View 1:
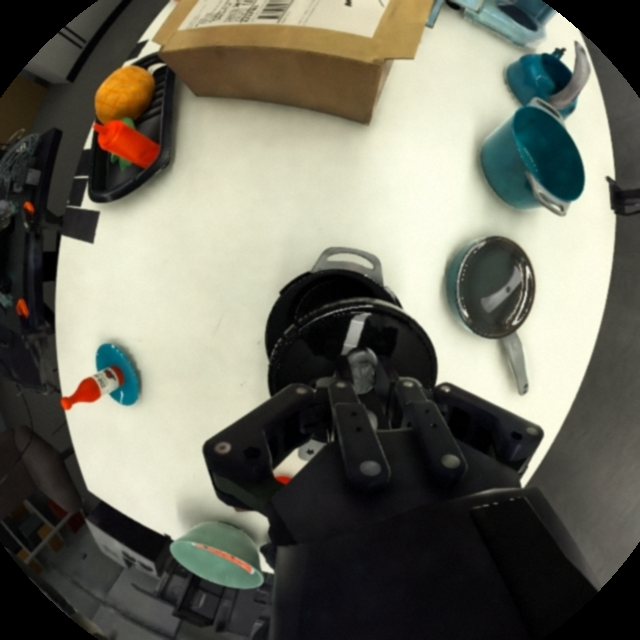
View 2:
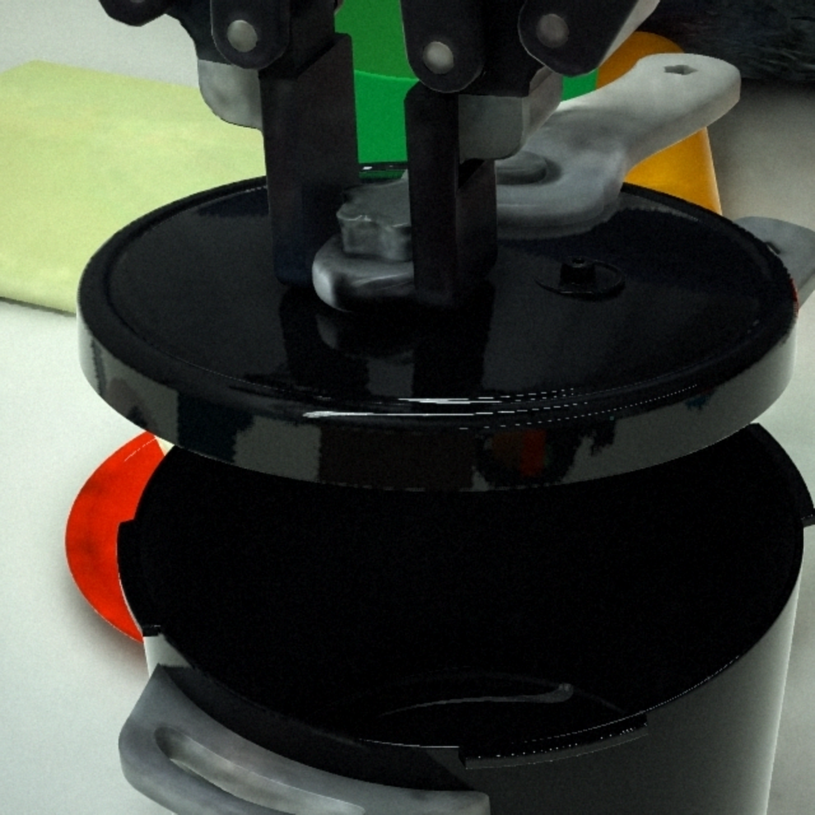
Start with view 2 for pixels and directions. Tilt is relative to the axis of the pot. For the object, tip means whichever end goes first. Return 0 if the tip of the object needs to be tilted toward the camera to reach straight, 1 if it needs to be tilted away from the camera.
1

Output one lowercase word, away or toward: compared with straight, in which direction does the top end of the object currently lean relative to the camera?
away

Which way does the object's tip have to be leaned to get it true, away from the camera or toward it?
Away

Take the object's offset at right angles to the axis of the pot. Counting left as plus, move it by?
-4.5 mm

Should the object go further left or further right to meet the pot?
right

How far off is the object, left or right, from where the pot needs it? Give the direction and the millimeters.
4.5 mm left

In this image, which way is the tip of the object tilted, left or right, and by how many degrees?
Left, 2.0 degrees

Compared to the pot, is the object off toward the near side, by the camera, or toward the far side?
Toward the far side, 25.3 mm.
